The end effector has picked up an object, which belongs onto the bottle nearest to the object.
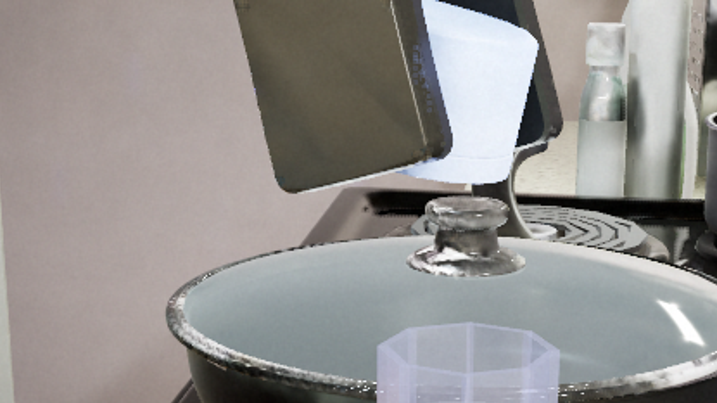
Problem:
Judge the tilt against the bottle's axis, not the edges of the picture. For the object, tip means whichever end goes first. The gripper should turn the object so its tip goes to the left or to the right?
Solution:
So the tip goes to the right.

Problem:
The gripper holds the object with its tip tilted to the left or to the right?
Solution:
The tip is tilted to the left.

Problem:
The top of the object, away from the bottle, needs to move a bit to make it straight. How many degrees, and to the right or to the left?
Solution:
12° to the left

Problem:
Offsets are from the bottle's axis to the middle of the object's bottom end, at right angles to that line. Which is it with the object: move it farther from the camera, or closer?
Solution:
Move it closer to the camera, 2.6 mm.

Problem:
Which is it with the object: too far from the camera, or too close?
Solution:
Too far from the camera, 2.6 mm.

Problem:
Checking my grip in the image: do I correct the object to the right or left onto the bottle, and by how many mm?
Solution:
Right, 9.8 mm

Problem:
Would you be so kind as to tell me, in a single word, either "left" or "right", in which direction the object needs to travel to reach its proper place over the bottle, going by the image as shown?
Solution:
right

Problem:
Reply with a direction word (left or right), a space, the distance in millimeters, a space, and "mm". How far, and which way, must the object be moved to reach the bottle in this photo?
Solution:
right 9.8 mm

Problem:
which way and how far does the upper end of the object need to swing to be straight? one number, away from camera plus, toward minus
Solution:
+2°
